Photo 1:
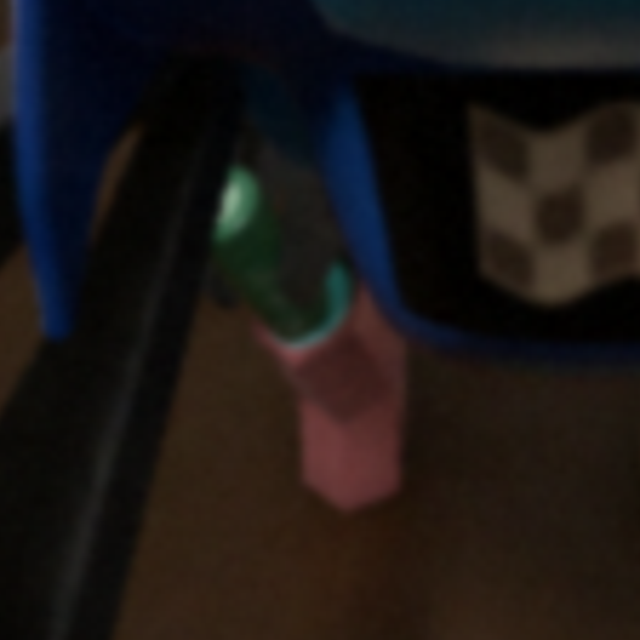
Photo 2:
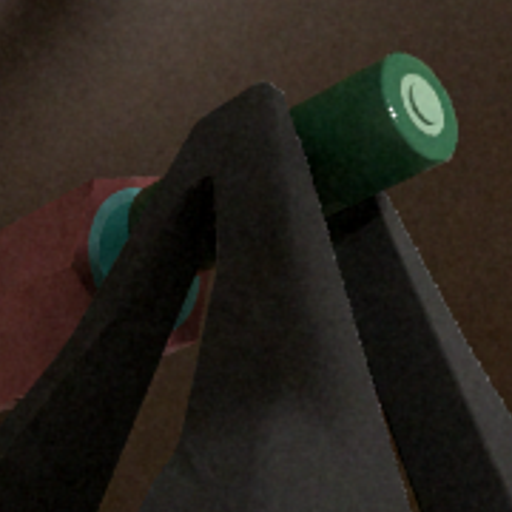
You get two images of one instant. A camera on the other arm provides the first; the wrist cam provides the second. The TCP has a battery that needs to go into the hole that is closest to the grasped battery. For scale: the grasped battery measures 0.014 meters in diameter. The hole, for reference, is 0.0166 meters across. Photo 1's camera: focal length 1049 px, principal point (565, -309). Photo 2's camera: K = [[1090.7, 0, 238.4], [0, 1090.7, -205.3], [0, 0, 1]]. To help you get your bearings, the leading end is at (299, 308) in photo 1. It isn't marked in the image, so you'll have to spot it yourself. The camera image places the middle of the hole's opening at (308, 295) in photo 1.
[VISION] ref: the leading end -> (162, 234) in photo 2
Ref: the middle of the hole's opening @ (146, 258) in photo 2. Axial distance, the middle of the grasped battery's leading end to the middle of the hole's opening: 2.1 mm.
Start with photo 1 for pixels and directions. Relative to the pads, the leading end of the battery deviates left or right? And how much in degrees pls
0 deg
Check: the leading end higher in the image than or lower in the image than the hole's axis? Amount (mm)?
3.3 mm lower
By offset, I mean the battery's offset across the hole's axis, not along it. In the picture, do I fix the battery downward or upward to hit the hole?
Fix it upward in the picture.
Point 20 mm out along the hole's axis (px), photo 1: (280, 254)
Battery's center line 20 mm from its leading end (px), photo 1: (269, 269)
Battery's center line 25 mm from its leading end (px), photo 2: (283, 174)
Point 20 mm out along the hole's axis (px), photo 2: (239, 214)
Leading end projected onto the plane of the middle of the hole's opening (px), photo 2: (153, 239)
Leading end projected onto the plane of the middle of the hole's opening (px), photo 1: (302, 312)
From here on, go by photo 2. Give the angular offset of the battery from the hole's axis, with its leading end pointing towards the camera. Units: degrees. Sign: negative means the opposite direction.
1
